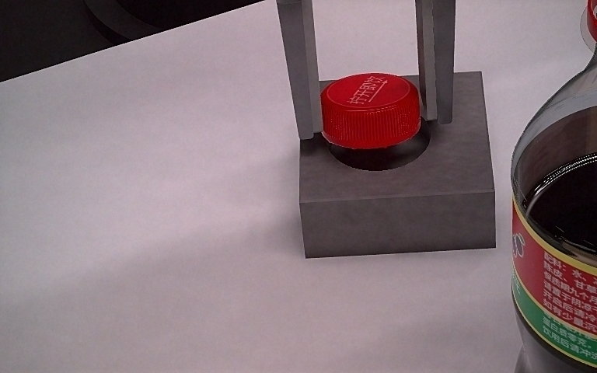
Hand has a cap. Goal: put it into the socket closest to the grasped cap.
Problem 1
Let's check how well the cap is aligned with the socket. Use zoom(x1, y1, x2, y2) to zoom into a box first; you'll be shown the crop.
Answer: zoom(260, 0, 500, 240)
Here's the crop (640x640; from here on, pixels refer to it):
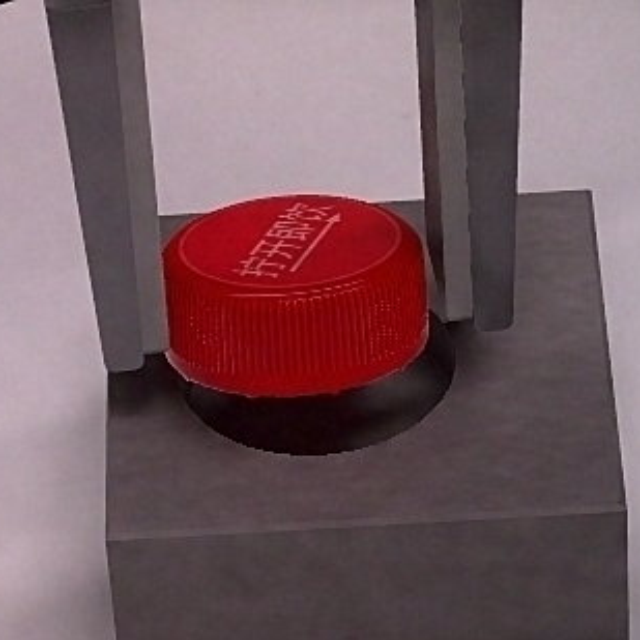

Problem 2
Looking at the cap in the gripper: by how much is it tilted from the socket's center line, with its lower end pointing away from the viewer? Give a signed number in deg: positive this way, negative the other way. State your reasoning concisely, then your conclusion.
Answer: If it were straight, the cap would be seen about 50° from end-on
It's seen about 65° from end-on
Its top leans 65 - 50 = 15° away from the viewer, so its lower end points toward the viewer
=> -15

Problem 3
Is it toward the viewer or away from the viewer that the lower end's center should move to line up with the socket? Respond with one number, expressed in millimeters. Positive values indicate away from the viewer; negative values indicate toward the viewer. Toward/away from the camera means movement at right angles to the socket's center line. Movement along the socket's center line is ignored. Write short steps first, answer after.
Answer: Lower end at (296, 342), socket at (316, 363)
Gap along the axis ≈ 5.4 mm
Pushed straight in, it lands at (299, 379)
Its miss has a component of 14.9 px toward the viewer
Scale that way ≈ 5.69 px/mm
Offset = 14.9 / 5.69 = 2.6 mm
=> 2.6

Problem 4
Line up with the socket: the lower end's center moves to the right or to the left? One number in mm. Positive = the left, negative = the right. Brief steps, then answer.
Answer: Lower end at (296, 342), socket at (316, 363)
Gap along the axis ≈ 5.4 mm
Pushed straight in, it lands at (299, 379)
Its miss has a component of 18.1 px to the left
Scale that way ≈ 8.82 px/mm
Offset = 18.1 / 8.82 = 2.1 mm
=> -2.1

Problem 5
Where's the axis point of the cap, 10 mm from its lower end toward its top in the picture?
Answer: (291, 261)

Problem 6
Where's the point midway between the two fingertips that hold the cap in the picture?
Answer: (299, 298)

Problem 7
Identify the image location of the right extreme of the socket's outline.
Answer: (455, 353)

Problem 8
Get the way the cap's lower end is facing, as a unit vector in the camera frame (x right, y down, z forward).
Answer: [0.08, 0.89, 0.45]

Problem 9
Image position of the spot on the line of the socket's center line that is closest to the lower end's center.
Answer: (313, 326)

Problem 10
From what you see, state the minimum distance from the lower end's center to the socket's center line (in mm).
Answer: 3.3 mm
